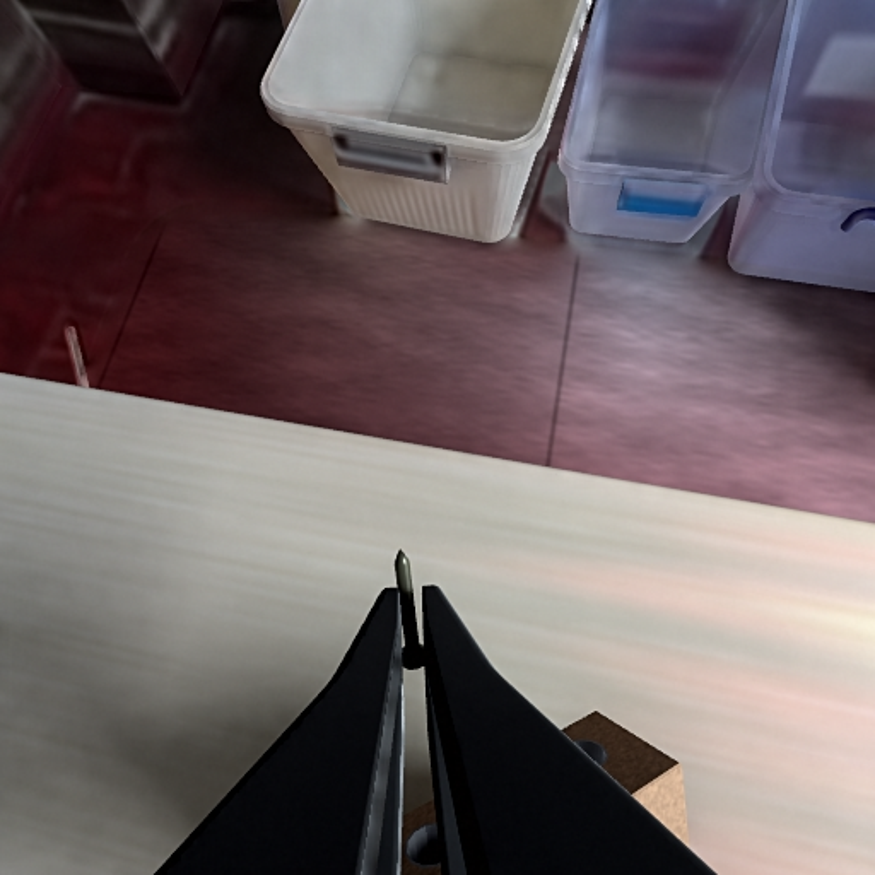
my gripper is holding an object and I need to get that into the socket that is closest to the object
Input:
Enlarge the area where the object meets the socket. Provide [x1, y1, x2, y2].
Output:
[210, 420, 660, 870]
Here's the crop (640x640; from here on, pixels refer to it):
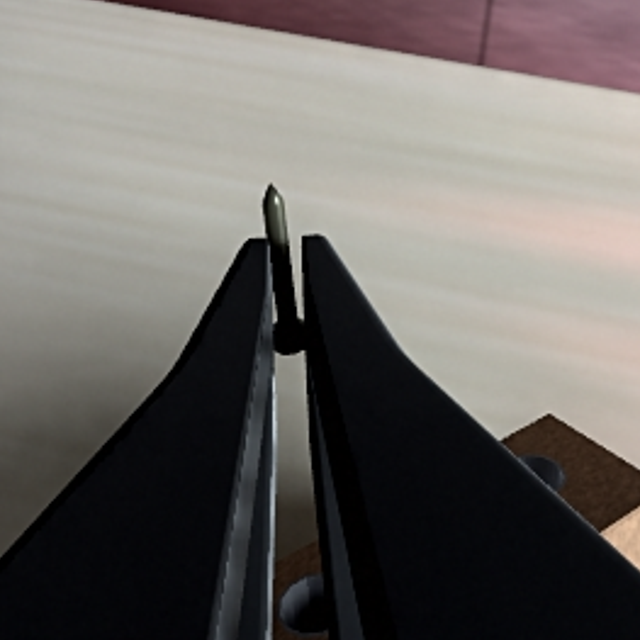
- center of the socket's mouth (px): [314, 603]
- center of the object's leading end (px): [290, 338]
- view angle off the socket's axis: 48°
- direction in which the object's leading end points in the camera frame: [0.08, 0.91, 0.41]
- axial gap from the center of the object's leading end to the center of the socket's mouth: 32 mm
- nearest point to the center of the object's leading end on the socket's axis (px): [279, 372]
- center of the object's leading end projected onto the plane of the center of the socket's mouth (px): [321, 553]
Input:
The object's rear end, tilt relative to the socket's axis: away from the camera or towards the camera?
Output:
towards
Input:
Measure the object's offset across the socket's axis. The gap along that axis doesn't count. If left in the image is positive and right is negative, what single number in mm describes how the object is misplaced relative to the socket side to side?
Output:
-2 mm
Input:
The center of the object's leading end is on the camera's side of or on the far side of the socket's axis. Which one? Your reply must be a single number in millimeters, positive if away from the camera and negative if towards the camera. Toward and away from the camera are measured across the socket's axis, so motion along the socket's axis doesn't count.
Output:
+8
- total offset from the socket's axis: 8 mm
